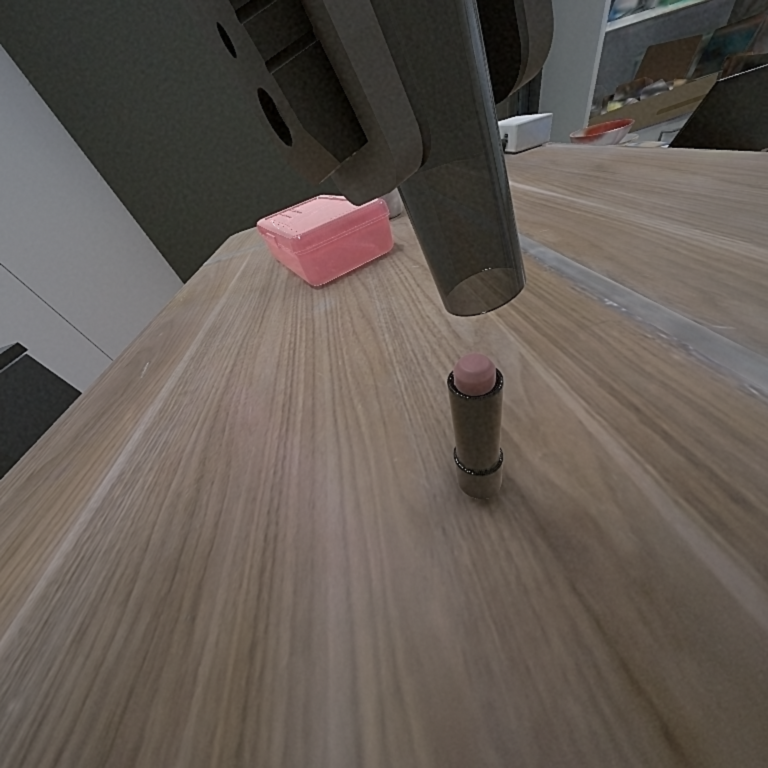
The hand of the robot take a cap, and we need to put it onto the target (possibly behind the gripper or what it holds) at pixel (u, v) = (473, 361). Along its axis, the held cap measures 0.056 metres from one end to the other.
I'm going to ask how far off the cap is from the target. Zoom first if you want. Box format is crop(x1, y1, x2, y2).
crop(260, 40, 660, 440)
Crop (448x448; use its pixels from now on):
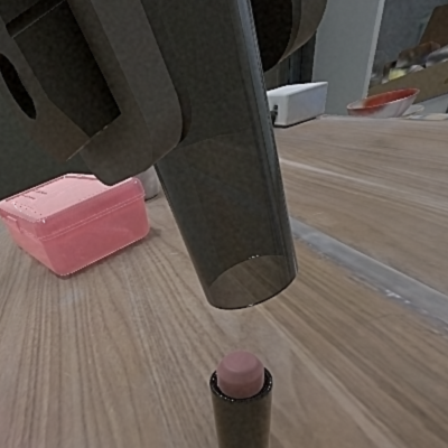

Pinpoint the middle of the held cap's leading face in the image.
(249, 281)

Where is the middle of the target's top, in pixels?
(239, 360)

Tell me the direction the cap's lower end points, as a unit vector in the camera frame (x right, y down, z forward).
[0.46, 0.64, 0.61]

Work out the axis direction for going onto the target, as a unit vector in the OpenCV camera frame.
[0.24, 0.70, 0.67]

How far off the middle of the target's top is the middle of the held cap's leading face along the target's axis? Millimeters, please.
19.8 mm

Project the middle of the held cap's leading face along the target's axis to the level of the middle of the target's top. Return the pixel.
(250, 353)

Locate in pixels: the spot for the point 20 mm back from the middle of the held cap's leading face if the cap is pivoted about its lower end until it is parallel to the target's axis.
(247, 171)

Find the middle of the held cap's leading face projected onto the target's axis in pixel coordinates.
(236, 288)

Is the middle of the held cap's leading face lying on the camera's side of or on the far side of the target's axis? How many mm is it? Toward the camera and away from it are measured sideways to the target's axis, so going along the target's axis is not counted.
2.4 mm to the far side

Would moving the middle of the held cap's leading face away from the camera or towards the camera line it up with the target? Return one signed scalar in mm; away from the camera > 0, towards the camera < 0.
-2.4

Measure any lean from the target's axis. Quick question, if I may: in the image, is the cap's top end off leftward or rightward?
It is off 13° leftward.
